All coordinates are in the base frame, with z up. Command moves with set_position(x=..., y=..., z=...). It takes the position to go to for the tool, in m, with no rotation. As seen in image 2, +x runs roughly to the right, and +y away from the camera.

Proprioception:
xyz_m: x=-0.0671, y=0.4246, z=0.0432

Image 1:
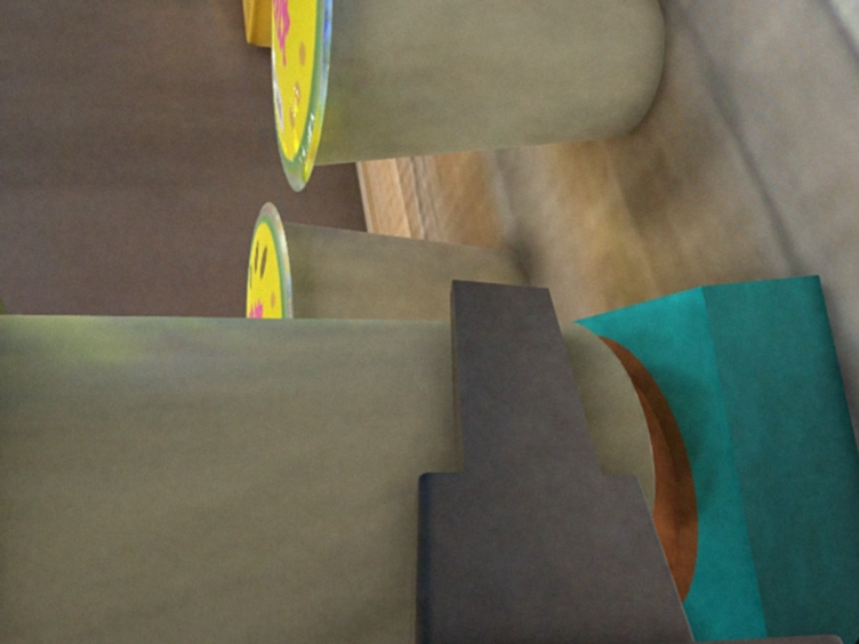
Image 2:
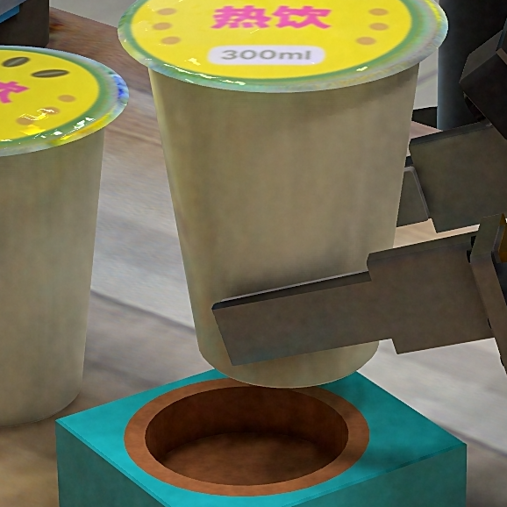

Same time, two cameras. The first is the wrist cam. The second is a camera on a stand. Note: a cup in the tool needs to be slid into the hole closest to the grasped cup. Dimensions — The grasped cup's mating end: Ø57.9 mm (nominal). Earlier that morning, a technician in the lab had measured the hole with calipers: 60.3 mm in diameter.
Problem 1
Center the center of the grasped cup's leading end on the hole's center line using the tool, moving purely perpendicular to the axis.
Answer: set_position(x=-0.0778, y=0.4008, z=0.0432)
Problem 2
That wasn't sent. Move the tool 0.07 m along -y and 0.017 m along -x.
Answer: set_position(x=-0.0841, y=0.3546, z=0.0432)
